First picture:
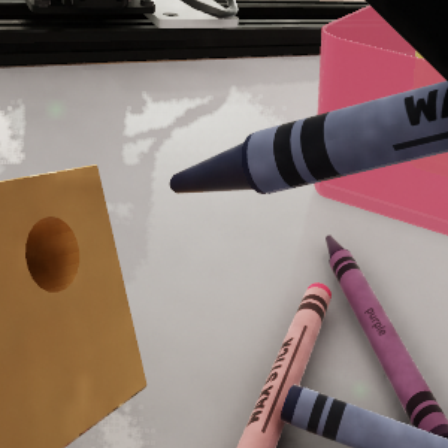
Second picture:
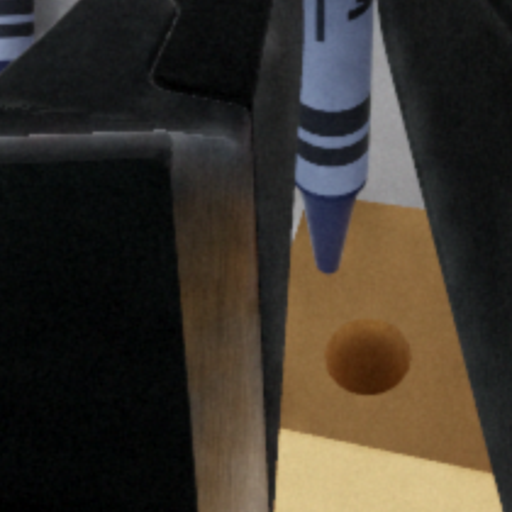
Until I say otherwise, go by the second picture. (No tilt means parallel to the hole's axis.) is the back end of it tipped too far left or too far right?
right
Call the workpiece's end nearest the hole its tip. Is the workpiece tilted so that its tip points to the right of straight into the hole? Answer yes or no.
no
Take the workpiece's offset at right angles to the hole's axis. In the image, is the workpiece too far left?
Yes
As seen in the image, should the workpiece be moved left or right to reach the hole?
Right
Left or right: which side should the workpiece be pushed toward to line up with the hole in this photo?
right
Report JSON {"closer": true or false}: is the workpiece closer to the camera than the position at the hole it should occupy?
{"closer": true}
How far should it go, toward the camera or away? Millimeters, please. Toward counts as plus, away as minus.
-3.3 mm
